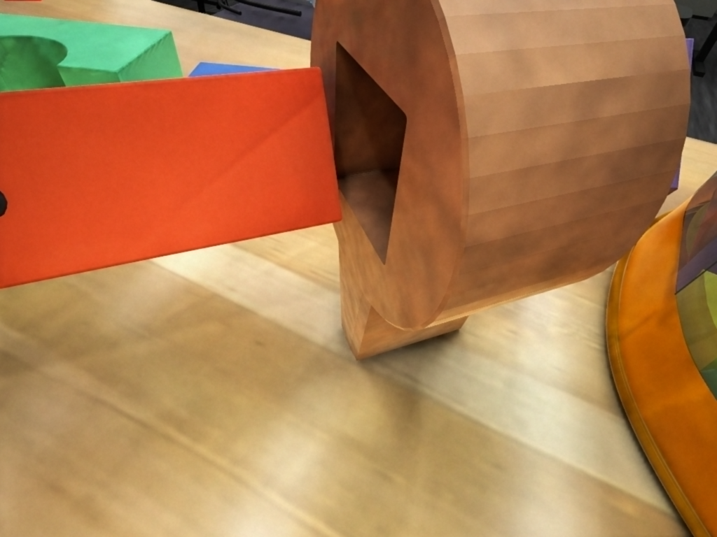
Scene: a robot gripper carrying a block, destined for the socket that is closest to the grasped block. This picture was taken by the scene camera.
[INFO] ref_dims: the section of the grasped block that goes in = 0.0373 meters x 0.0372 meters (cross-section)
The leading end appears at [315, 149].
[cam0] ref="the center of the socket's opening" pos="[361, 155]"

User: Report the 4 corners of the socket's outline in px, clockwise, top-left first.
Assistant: [336, 39], [408, 115], [384, 267], [333, 179]

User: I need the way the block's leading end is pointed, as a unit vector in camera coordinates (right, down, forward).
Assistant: [0.93, -0.22, 0.28]

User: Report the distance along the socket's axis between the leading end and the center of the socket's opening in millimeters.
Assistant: 6 mm

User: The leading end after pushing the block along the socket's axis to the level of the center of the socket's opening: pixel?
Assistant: [334, 146]

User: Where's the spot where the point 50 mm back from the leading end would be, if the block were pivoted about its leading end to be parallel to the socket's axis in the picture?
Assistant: [124, 177]

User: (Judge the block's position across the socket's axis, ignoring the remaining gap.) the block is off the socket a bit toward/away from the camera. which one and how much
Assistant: away, 21 mm

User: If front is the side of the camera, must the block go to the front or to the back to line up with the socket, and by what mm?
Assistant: To the front, 21 mm.

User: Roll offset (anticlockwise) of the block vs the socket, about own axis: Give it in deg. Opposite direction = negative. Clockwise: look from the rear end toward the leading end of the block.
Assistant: 31

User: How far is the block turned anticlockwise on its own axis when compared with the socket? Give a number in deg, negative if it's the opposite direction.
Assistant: 31

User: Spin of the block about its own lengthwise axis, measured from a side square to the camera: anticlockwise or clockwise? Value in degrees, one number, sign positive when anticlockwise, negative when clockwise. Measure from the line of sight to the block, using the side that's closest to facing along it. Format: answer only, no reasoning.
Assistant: -1
